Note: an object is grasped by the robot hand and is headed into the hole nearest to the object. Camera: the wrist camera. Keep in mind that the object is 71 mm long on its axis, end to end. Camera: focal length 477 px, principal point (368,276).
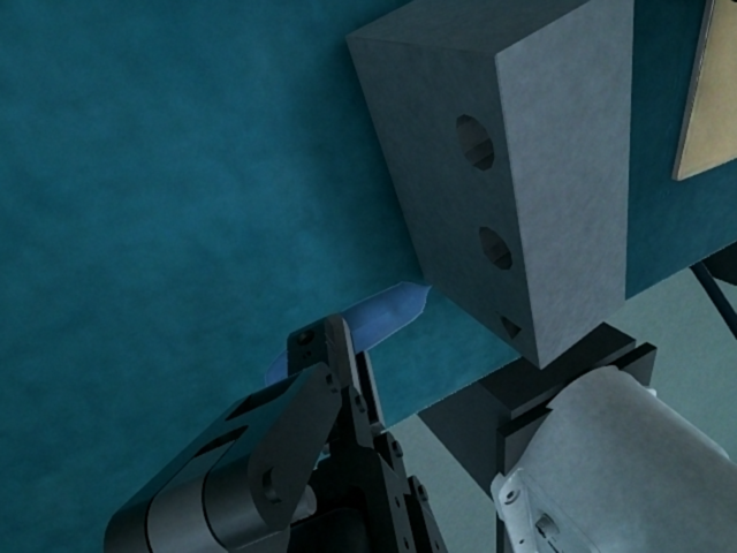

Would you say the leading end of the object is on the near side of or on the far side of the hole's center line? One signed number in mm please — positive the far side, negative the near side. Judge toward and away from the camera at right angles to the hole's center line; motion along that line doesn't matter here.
4
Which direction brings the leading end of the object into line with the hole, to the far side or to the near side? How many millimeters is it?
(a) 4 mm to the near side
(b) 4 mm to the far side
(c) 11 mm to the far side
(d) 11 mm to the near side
a
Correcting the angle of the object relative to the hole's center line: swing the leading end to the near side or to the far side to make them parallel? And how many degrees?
10.8° to the far side
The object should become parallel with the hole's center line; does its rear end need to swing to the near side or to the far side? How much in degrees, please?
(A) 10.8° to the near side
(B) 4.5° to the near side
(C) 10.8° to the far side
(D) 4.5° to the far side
A
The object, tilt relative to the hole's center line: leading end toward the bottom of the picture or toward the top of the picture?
down
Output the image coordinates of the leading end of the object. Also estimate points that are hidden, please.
(432,285)
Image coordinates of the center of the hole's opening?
(494,248)
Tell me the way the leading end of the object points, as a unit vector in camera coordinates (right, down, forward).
[0.86, -0.50, 0.02]
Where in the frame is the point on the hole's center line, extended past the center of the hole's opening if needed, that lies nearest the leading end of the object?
(438,287)
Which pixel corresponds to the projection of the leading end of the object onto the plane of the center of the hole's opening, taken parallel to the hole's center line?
(487,247)
